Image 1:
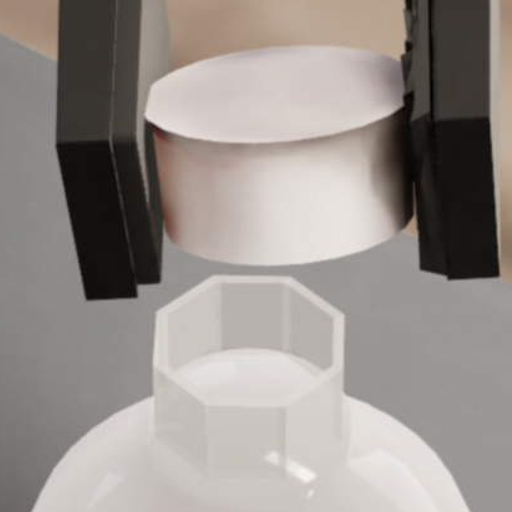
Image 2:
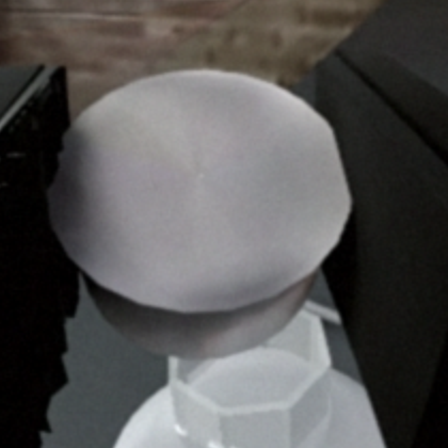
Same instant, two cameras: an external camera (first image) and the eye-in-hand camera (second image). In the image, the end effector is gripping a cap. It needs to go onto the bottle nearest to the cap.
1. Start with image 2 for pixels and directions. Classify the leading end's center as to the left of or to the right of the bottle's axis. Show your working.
Leading end at [199, 250], bottle at [247, 349]
Gap along the axis ≈ 21.2 mm
Pushed straight on, it lands at [214, 354]
Its miss has a component of 33.3 px to the left
Scale that way ≈ 6.45 px/mm
Offset = 33.3 / 6.45 = 5.2 mm
=> left
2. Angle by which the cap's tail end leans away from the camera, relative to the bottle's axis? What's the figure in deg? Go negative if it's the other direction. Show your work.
If it were straight, the cap would be seen about 52° from end-on
It's seen about 32° from end-on
Its tail end leans 52 - 32 = 20° nearer to the camera, so its leading end points further from the camera
=> -20
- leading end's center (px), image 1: [289, 216]
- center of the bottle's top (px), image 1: [249, 340]
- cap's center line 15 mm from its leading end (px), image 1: [280, 104]
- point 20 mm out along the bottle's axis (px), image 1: [248, 225]
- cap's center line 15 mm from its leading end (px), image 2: [198, 179]
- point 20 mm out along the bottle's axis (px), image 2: [238, 251]
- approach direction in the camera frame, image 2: [0.15, 0.88, 0.45]
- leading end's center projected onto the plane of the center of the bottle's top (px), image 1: [288, 339]
